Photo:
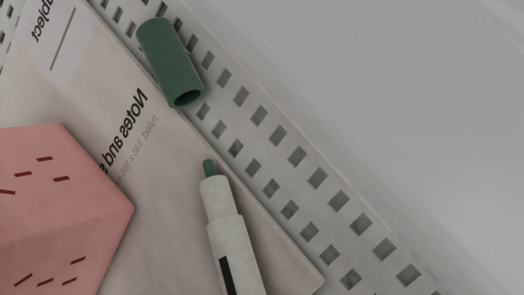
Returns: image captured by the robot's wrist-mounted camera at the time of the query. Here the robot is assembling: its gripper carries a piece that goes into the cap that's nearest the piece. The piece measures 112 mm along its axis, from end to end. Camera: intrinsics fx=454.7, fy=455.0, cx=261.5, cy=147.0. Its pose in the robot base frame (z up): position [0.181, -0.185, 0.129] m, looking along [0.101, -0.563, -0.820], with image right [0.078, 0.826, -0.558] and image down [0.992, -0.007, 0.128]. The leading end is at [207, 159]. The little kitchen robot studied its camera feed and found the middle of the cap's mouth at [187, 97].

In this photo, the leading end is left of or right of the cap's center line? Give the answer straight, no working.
left
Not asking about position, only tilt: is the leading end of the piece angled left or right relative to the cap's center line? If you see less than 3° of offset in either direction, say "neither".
right
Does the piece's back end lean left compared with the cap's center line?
yes
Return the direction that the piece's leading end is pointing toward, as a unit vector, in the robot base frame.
[-0.83, -0.48, -0.29]
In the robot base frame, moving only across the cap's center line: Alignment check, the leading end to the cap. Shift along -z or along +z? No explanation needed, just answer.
+z
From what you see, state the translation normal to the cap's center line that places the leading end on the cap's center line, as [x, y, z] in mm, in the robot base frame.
[-3.0, 5.1, 1.8]
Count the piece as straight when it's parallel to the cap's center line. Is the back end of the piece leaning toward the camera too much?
Yes
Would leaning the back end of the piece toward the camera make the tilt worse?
Yes
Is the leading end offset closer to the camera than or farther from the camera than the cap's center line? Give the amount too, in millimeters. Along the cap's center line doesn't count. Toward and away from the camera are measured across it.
5 mm farther
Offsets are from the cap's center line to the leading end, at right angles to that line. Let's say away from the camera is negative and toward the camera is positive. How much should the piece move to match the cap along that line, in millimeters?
+5 mm
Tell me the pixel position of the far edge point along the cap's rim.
[189, 103]
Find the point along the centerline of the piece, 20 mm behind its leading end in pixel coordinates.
[222, 213]
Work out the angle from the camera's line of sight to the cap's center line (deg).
67.4
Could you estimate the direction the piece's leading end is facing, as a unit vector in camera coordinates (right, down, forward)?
[-0.30, -0.86, 0.42]
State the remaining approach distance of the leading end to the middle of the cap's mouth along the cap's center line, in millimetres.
22 mm
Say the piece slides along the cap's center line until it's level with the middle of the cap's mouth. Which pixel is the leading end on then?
[181, 107]
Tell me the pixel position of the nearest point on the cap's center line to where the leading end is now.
[214, 152]
